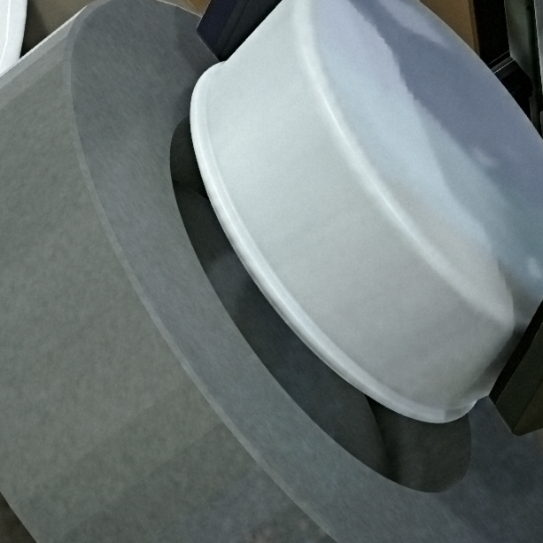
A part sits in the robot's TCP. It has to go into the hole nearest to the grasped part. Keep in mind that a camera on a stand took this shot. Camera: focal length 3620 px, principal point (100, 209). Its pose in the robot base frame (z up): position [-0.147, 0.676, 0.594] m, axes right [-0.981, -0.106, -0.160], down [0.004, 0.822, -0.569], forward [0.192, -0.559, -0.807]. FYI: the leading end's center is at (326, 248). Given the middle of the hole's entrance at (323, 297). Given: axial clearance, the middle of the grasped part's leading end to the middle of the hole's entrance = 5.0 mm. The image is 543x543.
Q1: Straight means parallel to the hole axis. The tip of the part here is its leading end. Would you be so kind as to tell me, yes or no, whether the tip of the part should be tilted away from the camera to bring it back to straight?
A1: No
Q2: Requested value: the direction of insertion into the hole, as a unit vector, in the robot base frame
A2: [0.79, 0.31, -0.52]
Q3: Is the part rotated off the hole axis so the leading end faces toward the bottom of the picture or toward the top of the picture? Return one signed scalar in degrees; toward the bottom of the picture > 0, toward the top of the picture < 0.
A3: 0
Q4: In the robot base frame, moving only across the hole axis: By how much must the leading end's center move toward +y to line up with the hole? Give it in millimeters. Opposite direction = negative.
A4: 5
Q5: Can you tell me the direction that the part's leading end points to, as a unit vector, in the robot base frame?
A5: [0.79, 0.29, -0.54]
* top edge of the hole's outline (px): (189, 114)
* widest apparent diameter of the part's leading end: 414 px
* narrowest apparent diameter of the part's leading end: 160 px
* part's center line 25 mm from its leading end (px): (444, 161)
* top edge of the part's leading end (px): (204, 81)
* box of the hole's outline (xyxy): [169, 110, 470, 492]
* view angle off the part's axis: 67°
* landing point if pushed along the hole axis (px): (302, 265)
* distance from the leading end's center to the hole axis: 6 mm
